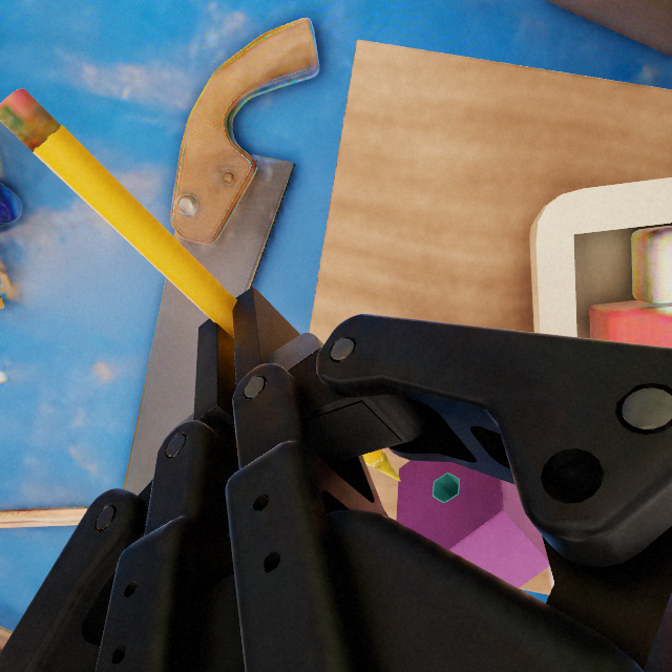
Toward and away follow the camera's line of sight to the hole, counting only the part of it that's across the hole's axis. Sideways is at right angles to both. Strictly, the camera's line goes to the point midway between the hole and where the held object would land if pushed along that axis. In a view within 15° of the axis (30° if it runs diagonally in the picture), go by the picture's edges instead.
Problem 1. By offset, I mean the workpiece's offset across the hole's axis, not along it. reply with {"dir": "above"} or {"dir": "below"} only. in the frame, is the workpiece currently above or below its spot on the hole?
{"dir": "below"}

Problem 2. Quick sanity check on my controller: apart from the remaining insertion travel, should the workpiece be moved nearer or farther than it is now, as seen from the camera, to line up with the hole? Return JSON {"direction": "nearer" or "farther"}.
{"direction": "nearer"}

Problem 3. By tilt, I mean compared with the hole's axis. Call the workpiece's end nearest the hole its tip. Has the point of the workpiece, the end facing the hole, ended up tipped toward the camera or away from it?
Toward the camera
